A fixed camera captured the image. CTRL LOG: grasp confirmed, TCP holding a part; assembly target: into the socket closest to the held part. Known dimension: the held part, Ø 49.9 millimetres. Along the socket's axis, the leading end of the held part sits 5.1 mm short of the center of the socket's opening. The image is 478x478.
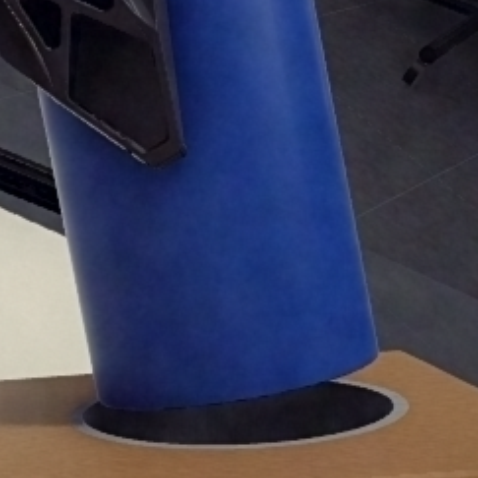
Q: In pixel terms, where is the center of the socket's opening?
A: (234, 407)
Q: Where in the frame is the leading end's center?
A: (235, 375)
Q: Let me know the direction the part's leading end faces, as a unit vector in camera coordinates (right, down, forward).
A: [0.19, 0.98, 0.03]
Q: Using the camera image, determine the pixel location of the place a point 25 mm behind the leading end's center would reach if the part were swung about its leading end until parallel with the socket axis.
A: (226, 236)
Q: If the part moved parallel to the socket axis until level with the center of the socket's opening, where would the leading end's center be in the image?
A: (237, 403)
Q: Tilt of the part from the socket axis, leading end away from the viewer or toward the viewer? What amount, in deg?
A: 1 degree toward
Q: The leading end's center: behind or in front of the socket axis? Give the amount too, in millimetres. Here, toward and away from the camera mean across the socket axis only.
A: 3.1 mm behind
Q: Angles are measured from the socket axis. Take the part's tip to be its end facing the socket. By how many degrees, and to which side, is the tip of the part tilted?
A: 7° to the right
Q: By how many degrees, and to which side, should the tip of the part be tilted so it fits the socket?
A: 7° to the left
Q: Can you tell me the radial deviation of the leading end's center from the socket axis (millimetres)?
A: 3.2
